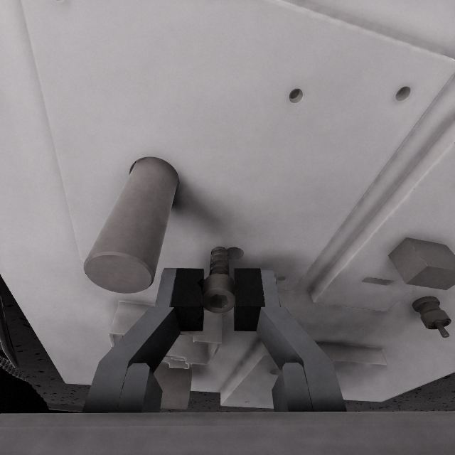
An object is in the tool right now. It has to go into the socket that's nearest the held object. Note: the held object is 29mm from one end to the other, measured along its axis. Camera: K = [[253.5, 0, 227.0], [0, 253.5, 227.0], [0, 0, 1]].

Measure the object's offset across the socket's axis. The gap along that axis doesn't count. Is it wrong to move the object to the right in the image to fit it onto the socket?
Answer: No
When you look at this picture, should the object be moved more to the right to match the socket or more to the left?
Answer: right
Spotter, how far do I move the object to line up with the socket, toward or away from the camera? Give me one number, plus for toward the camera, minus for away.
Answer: -2 mm
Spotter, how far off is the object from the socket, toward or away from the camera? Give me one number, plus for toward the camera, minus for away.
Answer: +2 mm
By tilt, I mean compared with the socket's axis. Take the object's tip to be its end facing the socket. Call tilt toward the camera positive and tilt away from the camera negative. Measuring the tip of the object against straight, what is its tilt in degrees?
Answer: -12°
